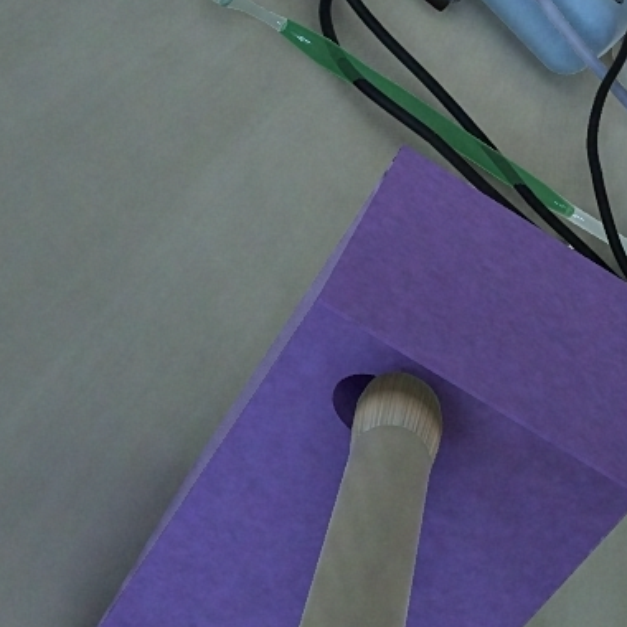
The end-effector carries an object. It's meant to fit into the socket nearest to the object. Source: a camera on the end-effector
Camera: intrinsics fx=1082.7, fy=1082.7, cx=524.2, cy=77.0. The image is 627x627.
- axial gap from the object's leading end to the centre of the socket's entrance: 0.9 mm
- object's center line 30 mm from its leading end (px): (364, 572)
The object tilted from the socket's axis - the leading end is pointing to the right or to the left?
left
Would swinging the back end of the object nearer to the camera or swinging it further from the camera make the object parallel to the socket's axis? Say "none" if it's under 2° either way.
further
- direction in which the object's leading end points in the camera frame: [0.01, -0.25, 0.97]
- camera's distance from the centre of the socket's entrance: 13.6 cm
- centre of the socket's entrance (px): (375, 409)
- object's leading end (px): (404, 394)
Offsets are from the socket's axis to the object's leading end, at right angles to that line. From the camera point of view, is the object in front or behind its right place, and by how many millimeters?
In front, 4.3 mm
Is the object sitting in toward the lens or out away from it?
in
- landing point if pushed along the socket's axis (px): (406, 390)
